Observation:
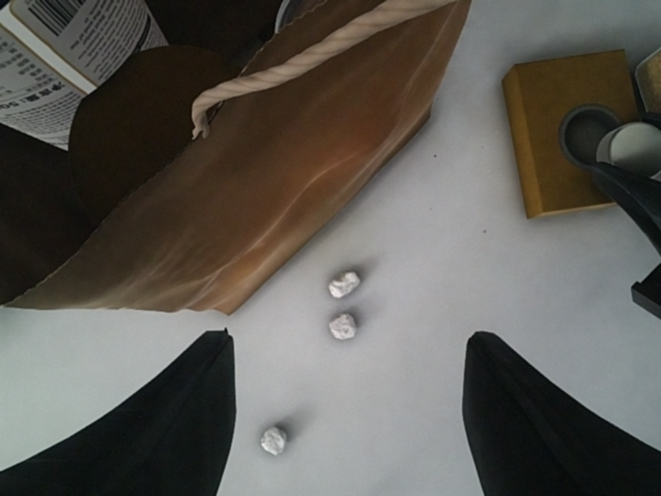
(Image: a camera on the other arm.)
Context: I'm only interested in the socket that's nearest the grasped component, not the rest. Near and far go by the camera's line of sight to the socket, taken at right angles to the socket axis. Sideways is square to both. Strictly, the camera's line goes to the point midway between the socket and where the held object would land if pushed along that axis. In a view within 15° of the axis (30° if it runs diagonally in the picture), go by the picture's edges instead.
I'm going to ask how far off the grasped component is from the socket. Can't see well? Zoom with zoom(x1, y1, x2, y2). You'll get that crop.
zoom(481, 50, 661, 230)
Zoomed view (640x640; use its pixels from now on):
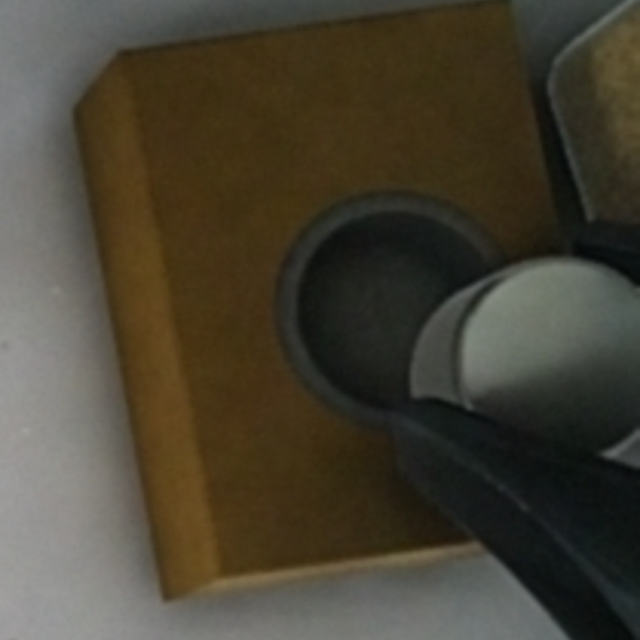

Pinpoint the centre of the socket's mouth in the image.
(399,311)

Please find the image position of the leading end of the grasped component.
(515,380)

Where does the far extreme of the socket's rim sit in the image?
(486,263)

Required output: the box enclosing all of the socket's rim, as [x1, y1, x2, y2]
[296, 211, 501, 411]

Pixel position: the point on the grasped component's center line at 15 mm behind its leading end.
(558,362)

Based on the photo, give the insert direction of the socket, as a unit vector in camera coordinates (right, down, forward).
[-0.01, 0.10, 0.99]

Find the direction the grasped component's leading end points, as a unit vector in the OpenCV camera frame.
[0.03, 0.04, 1.00]

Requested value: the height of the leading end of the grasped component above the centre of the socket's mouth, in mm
6.9 mm

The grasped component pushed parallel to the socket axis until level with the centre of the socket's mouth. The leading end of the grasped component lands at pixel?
(495,389)

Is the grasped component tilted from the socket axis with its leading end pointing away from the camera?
Yes

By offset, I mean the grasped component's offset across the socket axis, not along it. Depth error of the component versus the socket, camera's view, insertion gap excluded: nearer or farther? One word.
farther

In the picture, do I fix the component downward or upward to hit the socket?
Fix it upward in the picture.

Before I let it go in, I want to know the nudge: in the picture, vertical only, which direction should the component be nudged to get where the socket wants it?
Up

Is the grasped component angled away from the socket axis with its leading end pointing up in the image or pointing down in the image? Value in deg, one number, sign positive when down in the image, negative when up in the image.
-2
